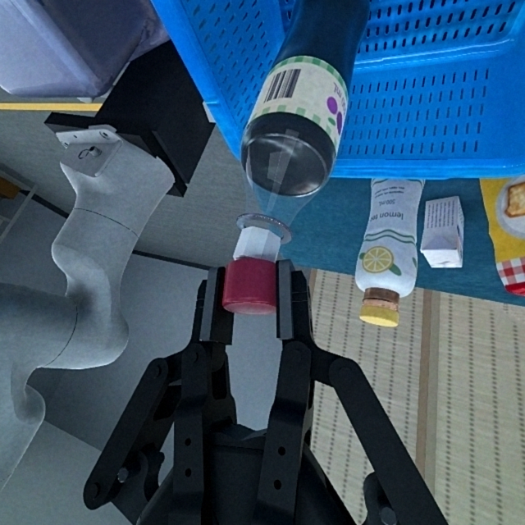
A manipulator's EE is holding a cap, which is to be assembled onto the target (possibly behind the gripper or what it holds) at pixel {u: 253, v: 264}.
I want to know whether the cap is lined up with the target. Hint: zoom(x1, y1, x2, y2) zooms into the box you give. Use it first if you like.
zoom(200, 230, 310, 340)
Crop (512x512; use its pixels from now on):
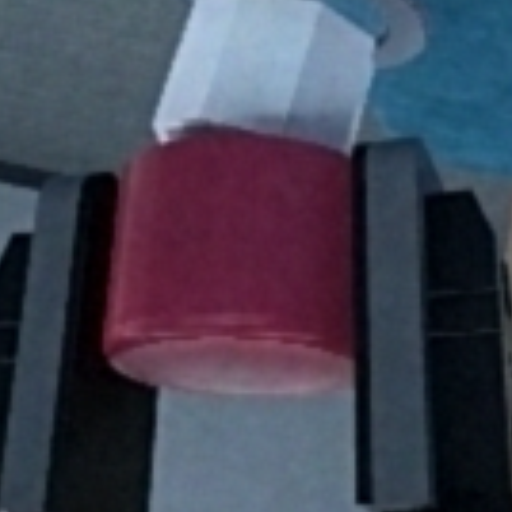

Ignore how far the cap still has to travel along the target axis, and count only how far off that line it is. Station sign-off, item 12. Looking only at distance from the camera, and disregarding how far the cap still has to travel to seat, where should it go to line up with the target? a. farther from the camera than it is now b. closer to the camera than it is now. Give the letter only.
a

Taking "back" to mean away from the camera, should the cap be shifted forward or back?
back
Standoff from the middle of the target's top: 5.1 mm
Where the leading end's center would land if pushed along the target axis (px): [264, 148]
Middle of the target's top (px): [247, 161]
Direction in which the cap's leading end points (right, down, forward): [0.04, -0.91, 0.42]

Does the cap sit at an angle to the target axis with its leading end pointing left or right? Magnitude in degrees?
13° left

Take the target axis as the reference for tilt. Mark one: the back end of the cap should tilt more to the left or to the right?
left

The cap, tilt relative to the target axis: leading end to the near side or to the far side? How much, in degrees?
8° to the far side

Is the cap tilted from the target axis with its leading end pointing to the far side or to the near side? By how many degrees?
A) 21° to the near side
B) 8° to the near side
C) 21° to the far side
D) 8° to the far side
D
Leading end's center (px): [251, 189]
